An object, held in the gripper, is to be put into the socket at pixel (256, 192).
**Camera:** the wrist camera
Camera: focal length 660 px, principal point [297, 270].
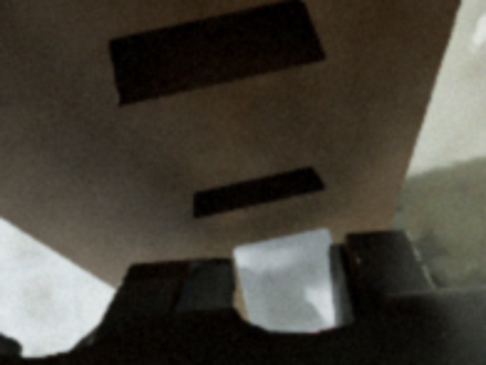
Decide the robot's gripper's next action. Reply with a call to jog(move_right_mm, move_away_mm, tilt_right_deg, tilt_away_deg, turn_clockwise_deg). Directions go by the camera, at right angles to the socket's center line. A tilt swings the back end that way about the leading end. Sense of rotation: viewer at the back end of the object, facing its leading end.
jog(-1.9, -13.3, 0, -26, 0)
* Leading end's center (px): [280, 240]
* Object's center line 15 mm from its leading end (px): [300, 328]
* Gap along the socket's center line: 3.8 mm
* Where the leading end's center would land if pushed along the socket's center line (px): [275, 218]
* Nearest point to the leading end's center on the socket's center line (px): [262, 217]
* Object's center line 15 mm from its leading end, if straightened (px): [301, 331]
